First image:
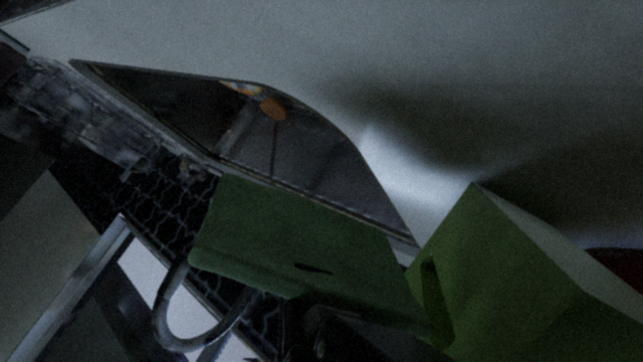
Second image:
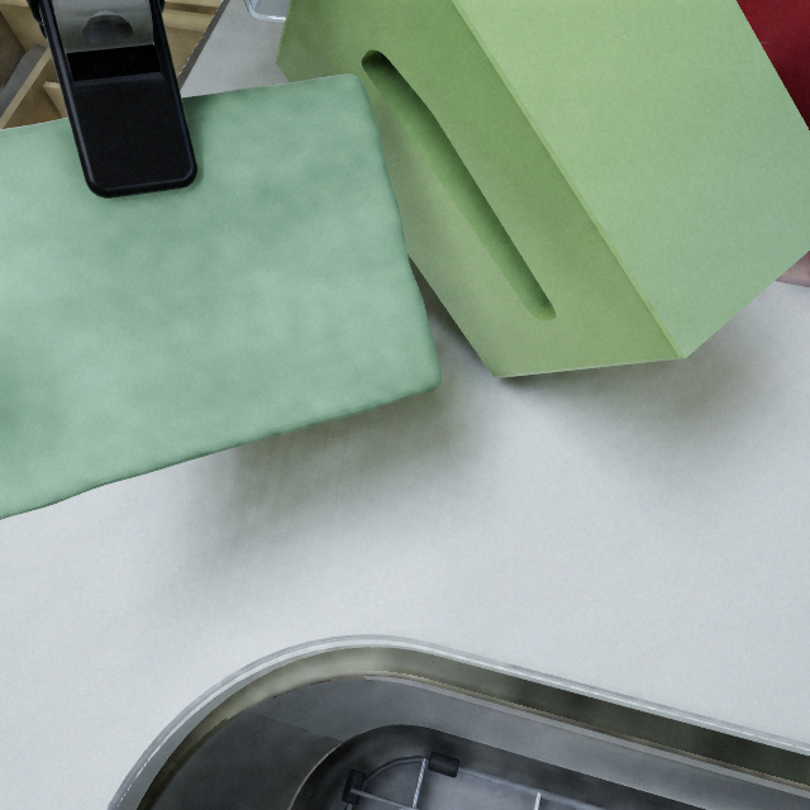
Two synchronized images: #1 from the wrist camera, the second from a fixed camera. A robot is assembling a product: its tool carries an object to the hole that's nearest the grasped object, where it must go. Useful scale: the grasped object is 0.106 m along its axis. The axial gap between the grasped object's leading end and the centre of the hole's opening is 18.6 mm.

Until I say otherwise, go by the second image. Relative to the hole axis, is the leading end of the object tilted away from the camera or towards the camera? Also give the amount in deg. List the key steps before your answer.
If it were straight, the object would be seen about 69° from end-on
It's seen about 69° from end-on
Its rear end leans 69 - 69 = 0°
Answer: 0°
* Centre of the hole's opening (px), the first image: [431, 295]
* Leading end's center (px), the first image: [400, 277]
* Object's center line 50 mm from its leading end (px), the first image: [317, 249]
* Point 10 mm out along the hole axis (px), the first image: [414, 286]
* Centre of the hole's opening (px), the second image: [462, 188]
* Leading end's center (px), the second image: [403, 229]
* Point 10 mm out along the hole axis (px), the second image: [431, 210]
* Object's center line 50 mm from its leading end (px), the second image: [193, 277]
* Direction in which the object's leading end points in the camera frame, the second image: [0.91, -0.28, 0.30]
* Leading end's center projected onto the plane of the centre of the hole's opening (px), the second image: [461, 187]
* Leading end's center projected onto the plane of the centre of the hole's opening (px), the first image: [431, 295]
